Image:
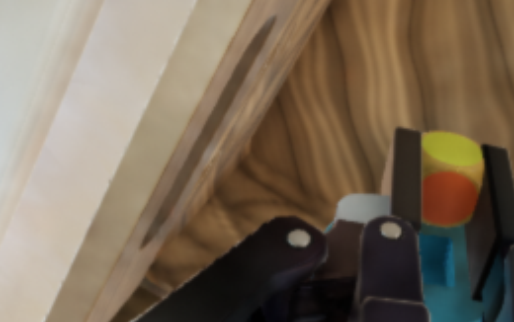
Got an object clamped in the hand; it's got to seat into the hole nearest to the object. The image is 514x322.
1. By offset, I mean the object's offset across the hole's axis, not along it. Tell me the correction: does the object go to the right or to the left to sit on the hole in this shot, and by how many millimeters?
To the left, 2 millimeters
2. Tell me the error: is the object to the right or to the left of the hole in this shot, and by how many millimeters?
To the right, 2 millimeters
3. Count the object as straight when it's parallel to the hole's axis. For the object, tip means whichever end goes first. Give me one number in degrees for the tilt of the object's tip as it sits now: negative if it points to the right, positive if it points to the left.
+3°
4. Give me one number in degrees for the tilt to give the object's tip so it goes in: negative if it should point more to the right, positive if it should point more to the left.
-3°
